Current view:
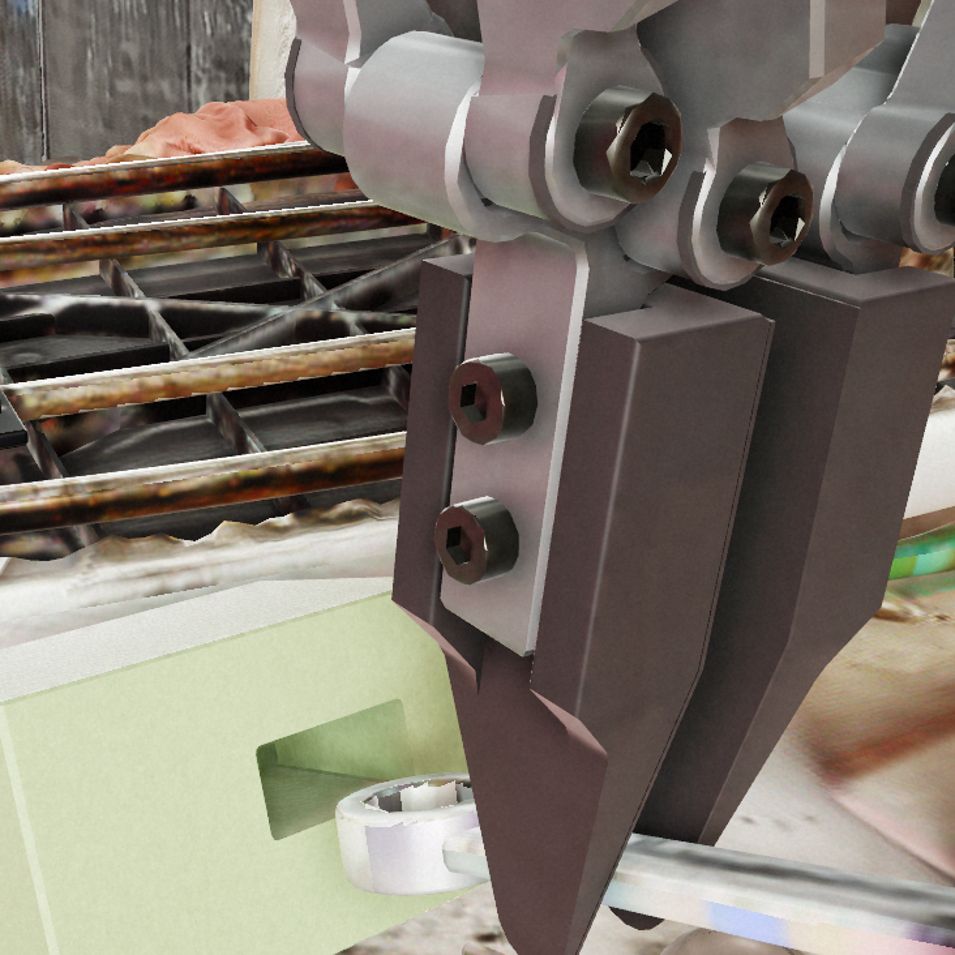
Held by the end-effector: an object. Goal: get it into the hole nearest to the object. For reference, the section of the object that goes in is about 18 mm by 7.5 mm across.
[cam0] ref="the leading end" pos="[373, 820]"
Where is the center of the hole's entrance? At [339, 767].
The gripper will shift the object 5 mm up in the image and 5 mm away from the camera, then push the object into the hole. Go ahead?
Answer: No. Roll the object 3 deg counterclockwise, as seen from its back end. Then make that move, and slide it straight in.
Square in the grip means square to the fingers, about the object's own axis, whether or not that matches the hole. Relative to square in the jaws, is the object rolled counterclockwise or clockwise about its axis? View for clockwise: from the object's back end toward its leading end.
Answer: clockwise
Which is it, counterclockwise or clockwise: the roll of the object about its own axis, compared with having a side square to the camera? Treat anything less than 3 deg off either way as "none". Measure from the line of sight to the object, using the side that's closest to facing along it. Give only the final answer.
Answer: counterclockwise
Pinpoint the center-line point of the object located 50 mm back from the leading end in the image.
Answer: [783, 895]
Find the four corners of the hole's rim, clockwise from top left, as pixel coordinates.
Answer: [254, 747], [401, 696], [417, 785], [272, 842]
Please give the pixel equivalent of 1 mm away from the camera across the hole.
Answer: 6.9
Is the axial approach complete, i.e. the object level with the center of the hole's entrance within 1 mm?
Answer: no
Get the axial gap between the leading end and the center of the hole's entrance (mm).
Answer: 14 mm
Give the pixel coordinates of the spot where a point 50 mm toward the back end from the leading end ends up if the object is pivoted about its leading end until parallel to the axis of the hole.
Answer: [784, 897]
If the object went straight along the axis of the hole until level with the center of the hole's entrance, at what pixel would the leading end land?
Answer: [295, 805]
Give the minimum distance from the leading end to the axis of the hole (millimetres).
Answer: 7 mm
